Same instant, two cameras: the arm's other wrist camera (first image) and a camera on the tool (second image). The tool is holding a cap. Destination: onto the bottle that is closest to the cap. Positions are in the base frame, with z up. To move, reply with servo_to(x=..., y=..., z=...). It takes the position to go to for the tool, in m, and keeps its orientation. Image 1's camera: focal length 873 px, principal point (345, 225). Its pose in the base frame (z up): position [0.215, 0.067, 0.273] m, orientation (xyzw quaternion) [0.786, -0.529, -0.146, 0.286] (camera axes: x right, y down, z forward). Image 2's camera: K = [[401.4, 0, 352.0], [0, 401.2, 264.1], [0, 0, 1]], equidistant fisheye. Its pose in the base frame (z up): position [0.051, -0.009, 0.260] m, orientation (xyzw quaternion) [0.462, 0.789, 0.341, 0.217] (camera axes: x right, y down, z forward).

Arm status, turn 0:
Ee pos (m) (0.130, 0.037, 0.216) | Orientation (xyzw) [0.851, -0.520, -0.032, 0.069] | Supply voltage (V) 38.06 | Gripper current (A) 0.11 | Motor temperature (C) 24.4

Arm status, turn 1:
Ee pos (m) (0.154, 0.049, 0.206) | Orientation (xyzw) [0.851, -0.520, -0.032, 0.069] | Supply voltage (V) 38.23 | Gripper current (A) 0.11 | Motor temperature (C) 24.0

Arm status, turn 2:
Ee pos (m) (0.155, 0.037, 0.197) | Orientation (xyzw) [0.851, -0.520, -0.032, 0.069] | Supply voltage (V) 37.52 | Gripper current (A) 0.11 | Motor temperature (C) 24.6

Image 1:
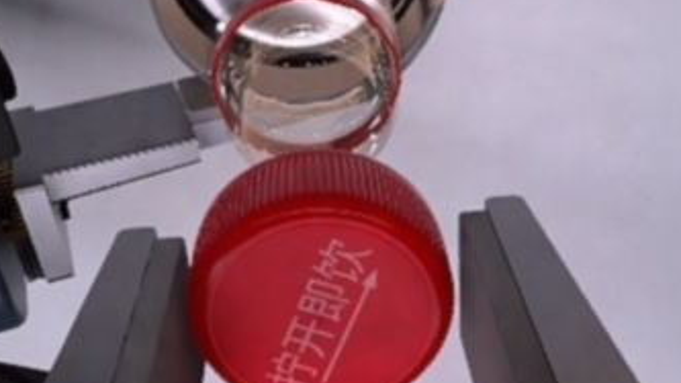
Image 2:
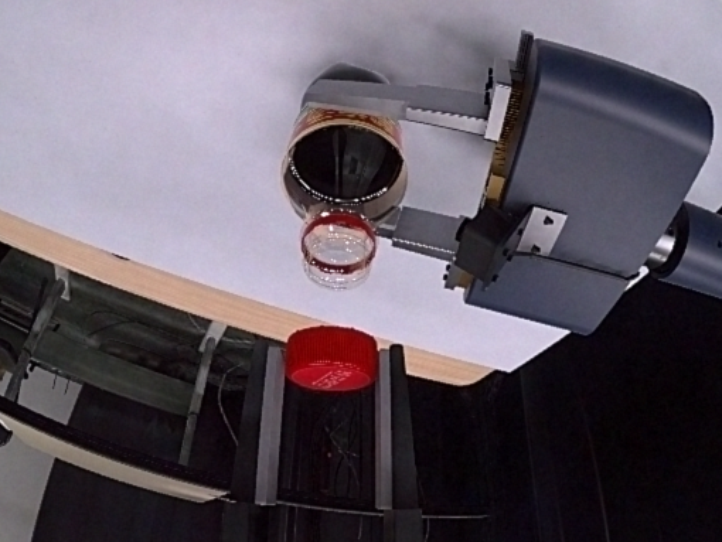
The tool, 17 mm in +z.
servo_to(x=0.155, y=0.037, z=0.214)
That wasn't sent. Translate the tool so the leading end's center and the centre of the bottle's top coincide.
servo_to(x=0.156, y=0.037, z=0.165)
